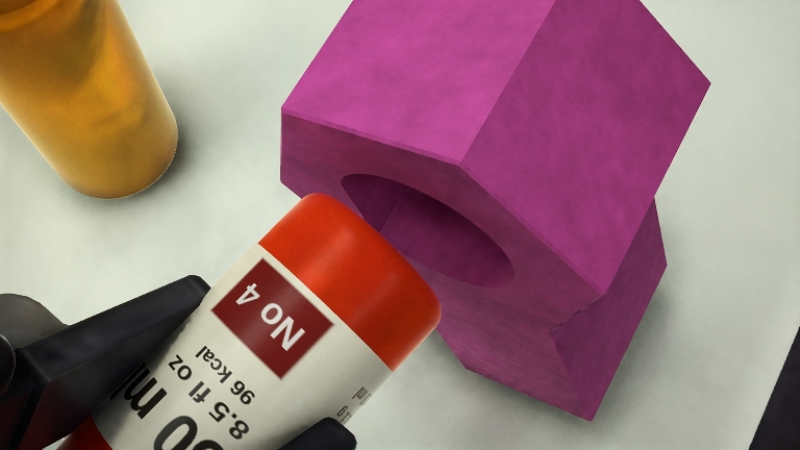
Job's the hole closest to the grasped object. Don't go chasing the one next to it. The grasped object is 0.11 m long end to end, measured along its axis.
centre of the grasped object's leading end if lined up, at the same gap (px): [400, 274]
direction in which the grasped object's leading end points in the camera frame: [0.68, -0.72, 0.15]
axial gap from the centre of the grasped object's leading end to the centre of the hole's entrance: 9.3 mm
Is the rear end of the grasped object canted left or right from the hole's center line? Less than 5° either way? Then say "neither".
left
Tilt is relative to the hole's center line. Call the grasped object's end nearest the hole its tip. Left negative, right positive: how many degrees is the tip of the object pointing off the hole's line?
12.9°
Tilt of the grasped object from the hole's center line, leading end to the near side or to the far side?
near side
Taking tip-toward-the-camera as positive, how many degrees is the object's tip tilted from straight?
9.2 degrees
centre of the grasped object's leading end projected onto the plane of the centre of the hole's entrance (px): [408, 205]
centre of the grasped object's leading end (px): [382, 248]
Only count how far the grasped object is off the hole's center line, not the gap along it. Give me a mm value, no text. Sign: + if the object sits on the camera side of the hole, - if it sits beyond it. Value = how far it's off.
8.5
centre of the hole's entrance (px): [424, 233]
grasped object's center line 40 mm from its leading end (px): [222, 416]
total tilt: 15.8°
